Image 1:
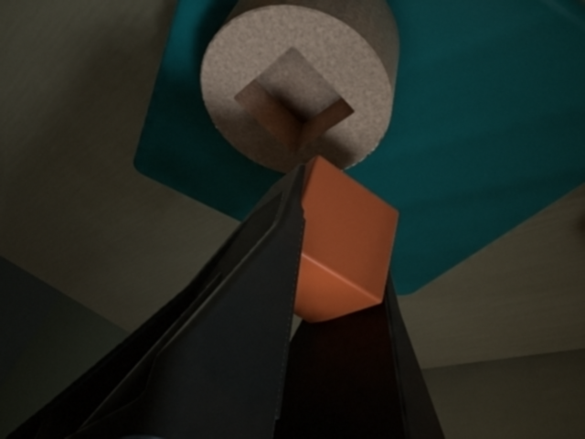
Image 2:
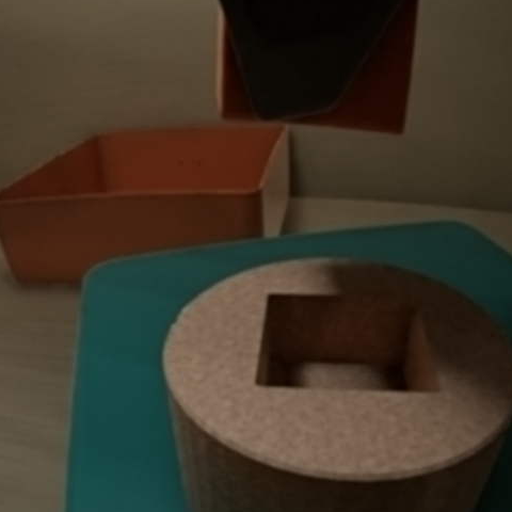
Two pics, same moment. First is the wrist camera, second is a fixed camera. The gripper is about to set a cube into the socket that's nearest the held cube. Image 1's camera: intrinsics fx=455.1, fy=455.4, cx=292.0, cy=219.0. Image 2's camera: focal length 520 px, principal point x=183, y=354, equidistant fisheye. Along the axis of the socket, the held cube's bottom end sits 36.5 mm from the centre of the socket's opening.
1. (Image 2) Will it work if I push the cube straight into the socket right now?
Not yet. Tilt the cube's tail end 6° to the left, pivoting on its leading end. Turn it 9° clockwise, as seen from its tail end. Shift the cube 8.8 mm to the right and 18.0 mm toward the viewer. Then slide it straight in.
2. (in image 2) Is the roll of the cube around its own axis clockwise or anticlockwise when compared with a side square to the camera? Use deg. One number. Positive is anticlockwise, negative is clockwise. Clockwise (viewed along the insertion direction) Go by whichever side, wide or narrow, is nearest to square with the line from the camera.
10
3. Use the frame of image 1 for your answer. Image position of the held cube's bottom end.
x=328, y=204
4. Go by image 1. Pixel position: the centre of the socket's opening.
x=292, y=104
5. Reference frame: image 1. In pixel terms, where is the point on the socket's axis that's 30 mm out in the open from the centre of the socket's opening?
x=271, y=162
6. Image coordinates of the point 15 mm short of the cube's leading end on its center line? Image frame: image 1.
x=315, y=245
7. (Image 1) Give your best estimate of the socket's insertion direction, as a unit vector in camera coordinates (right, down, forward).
[0.22, -0.73, 0.64]
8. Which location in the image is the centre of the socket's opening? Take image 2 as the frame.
x=345, y=336
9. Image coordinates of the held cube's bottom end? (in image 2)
x=300, y=112
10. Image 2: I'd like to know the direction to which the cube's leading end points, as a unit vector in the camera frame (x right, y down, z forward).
[-0.01, 0.81, 0.59]
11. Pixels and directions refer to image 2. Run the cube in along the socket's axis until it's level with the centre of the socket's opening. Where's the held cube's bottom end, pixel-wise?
x=302, y=286
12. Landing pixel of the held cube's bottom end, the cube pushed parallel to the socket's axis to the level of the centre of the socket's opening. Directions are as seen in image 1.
x=345, y=128
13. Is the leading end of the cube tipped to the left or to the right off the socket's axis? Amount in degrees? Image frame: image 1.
3° right
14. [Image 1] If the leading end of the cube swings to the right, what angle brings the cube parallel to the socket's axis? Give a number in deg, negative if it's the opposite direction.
-3
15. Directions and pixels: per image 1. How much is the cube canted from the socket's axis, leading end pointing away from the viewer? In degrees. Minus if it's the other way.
-6
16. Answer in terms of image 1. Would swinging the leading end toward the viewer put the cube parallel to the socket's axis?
No
